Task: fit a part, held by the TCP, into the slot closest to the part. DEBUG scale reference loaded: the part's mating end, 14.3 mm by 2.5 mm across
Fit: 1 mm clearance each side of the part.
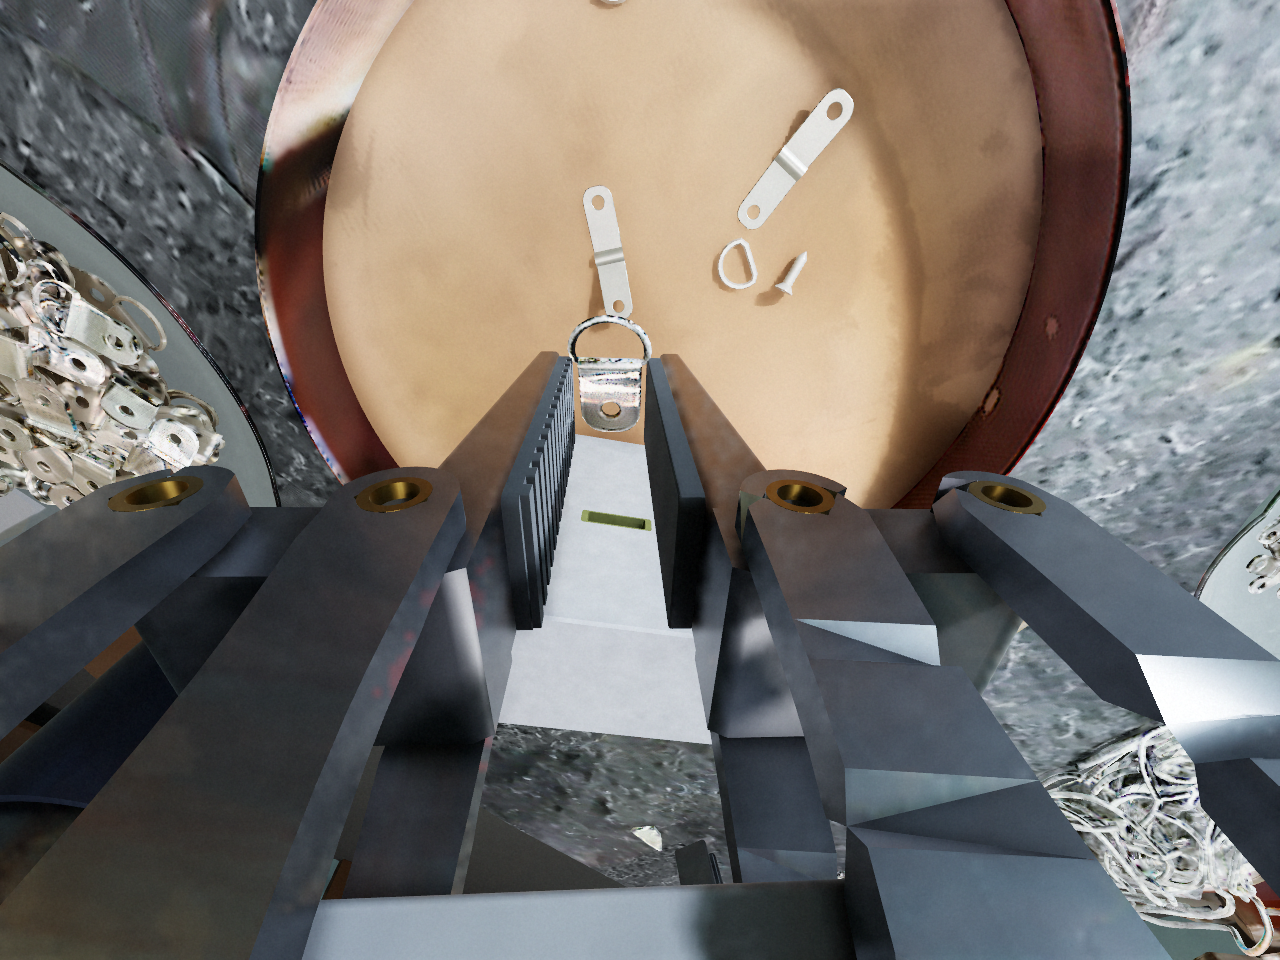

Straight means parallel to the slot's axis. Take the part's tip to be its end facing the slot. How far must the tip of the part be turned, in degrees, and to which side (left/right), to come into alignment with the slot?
8 degrees, left

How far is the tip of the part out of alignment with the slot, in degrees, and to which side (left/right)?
8 degrees, right

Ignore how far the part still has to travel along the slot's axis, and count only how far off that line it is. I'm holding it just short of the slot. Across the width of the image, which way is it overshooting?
To the left.

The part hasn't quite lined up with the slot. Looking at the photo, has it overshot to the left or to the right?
It has overshot to the left.

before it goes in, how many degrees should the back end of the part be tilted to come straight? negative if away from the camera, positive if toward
-14°
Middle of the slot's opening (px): [616, 520]
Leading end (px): [611, 431]
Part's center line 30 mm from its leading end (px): [609, 317]
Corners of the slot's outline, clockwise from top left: [588, 511], [645, 519], [645, 529], [587, 520]
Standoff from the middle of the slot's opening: 27 mm
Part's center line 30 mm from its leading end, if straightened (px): [631, 309]
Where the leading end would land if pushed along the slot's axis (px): [596, 516]
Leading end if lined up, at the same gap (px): [633, 435]
